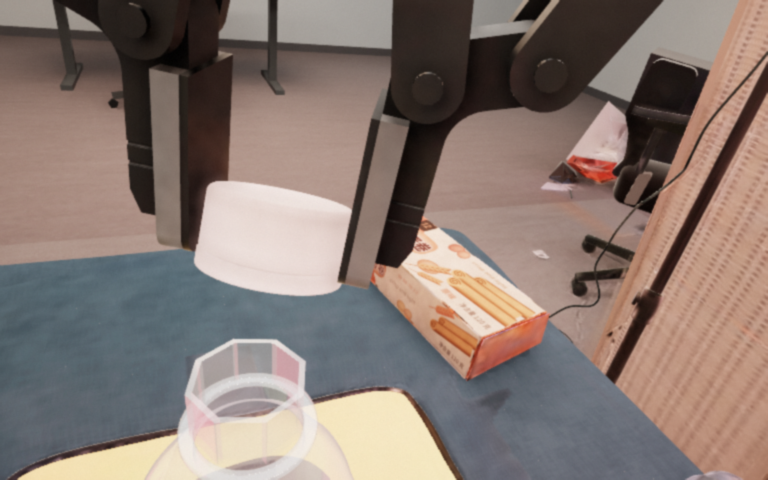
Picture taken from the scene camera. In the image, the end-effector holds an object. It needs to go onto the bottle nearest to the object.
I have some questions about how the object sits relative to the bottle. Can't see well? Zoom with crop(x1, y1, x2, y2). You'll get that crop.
crop(90, 130, 440, 480)
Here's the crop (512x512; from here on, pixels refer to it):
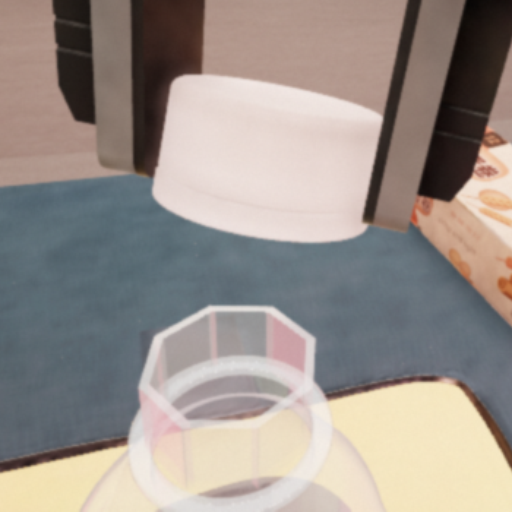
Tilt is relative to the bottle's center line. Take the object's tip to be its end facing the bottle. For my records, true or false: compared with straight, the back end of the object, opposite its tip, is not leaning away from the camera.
False
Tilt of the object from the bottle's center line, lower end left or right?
left
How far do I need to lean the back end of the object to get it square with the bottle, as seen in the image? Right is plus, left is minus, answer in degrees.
-10°
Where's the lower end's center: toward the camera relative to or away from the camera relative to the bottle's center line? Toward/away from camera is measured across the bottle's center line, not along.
away
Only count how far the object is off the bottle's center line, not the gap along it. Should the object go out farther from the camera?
No
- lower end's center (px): (263, 206)
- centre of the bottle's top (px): (231, 360)
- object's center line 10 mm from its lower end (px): (275, 142)
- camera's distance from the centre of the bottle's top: 11.8 cm
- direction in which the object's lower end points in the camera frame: [-0.22, 0.96, 0.16]
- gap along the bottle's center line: 20.7 mm
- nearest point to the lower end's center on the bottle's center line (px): (229, 252)
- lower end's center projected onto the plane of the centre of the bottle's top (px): (262, 309)
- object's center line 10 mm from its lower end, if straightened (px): (264, 148)
